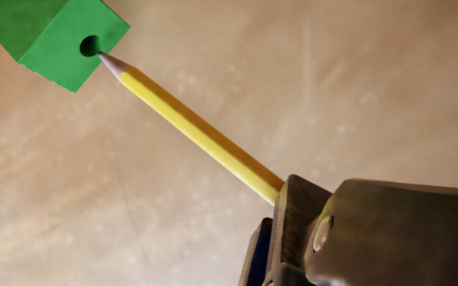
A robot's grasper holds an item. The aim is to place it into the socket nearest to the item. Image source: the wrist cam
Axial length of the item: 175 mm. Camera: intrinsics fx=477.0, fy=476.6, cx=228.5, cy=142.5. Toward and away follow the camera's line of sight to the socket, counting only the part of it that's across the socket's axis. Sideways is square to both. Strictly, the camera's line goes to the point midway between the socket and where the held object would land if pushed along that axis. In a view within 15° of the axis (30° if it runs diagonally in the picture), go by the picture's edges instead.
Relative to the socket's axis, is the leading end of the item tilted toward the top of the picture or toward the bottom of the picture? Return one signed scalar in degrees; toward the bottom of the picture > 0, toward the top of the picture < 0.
4

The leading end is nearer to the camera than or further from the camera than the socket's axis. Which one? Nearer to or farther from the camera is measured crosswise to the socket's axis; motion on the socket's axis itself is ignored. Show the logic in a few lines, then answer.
Leading end at (99, 52), socket at (91, 46)
Gap along the axis ≈ 2.7 mm
Pushed straight in, it lands at (95, 48)
Its miss has a component of 4.6 px further from the camera
Scale that way ≈ 2.25 px/mm
Offset = 4.6 / 2.25 = 2.0 mm
Answer: Further
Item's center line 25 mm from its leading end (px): (146, 90)
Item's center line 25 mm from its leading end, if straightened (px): (142, 93)
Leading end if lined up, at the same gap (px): (95, 50)
